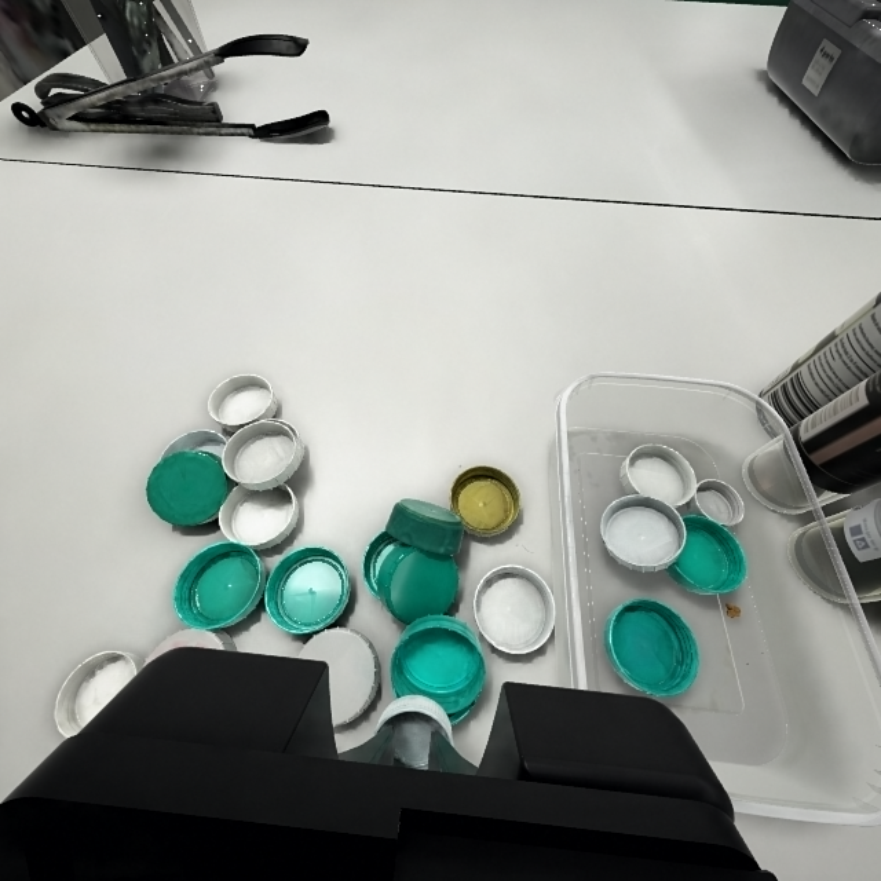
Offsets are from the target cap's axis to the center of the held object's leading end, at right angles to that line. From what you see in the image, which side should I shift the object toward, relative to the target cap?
The right

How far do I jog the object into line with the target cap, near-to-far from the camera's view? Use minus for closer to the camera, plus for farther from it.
-2 mm

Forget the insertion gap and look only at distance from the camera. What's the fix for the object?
Move it toward the camera.

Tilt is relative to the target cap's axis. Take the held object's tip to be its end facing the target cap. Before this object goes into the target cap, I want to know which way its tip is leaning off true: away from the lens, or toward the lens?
Away from the lens

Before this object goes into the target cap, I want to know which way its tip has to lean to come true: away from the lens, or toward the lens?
Toward the lens
